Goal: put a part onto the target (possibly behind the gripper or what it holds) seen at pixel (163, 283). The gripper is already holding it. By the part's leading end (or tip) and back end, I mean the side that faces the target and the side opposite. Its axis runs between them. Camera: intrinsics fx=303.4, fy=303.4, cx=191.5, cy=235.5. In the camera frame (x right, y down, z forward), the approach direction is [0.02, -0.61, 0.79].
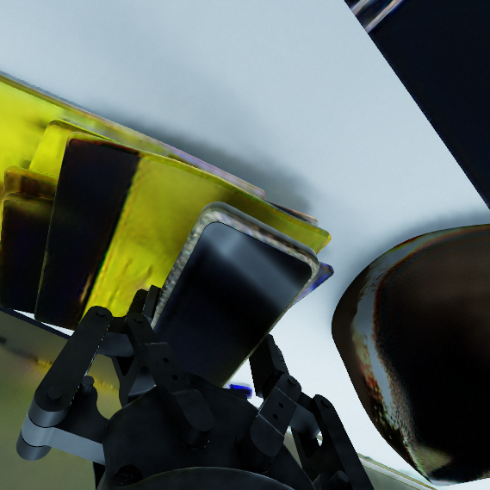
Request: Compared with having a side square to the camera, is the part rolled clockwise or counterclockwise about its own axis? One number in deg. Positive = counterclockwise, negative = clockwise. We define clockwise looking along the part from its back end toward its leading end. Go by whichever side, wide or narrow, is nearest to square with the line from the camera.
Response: -22.2
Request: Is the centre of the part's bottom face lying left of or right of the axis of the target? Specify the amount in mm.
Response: Right, 33 mm
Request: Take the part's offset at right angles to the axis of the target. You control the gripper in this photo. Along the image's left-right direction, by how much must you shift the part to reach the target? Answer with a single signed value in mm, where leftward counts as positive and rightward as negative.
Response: +33 mm
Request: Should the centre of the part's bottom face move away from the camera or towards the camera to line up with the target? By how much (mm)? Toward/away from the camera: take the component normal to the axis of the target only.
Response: Away, 2 mm
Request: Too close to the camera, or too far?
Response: Too close.
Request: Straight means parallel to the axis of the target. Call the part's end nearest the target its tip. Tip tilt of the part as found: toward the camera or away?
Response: As found, the tip is tilted 9.7° away from the camera.
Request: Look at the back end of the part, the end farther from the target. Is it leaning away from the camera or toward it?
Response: Toward it
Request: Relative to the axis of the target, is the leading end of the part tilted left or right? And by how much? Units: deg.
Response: Right, 5.1°
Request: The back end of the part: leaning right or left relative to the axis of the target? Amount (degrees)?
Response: Left, 5.1°
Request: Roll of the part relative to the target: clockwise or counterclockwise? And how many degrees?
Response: Counterclockwise, 0.2°
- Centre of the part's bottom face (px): (207,317)
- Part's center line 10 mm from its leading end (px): (207,328)
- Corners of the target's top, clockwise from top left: (68,119), (339,232), (212,367), (31,320)
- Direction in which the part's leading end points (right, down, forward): [0.10, -0.46, 0.88]
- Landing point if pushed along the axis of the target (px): (207,283)
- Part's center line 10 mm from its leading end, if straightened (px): (208,330)
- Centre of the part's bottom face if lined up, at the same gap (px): (158,316)
